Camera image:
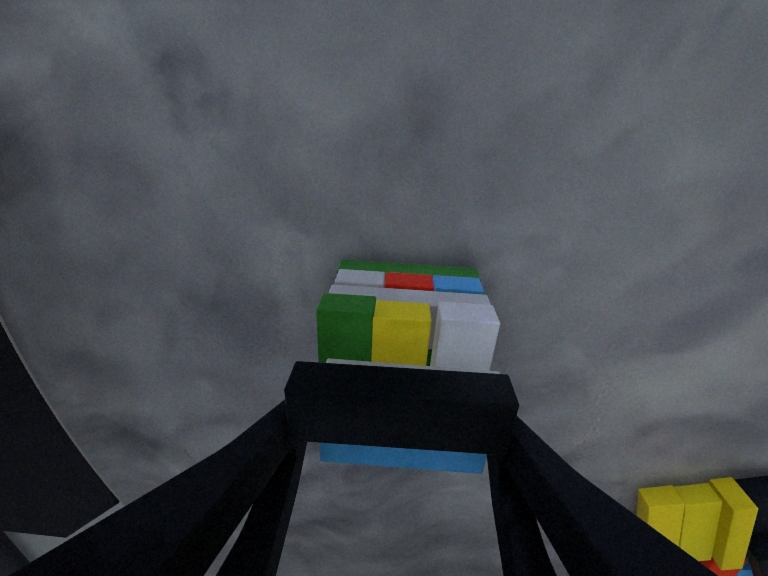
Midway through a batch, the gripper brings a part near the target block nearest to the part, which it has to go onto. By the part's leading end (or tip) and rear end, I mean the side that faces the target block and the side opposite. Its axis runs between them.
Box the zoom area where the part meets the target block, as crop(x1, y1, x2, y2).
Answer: crop(260, 230, 570, 540)
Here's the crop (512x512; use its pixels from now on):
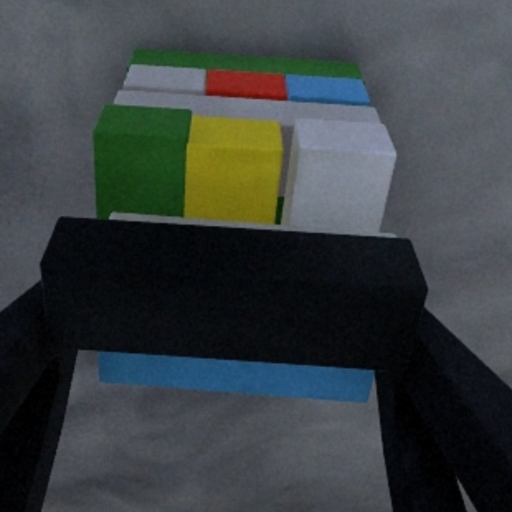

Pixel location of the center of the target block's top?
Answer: [232, 185]

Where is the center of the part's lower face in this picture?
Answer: [230, 268]

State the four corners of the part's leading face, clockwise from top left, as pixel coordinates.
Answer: [58, 214], [411, 236], [391, 318], [65, 296]

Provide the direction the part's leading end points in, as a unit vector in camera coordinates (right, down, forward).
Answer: [0.05, -0.46, 0.89]

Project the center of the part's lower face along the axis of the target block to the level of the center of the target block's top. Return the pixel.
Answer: [231, 199]

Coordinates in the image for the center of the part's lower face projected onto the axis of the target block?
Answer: [231, 252]

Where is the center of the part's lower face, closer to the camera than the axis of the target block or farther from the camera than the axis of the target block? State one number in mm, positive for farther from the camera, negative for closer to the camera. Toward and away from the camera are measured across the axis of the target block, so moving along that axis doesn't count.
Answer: 3.0

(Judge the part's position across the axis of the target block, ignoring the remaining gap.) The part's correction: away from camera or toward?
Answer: Toward the camera.

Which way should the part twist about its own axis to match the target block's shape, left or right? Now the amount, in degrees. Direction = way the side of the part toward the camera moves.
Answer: 1 deg right
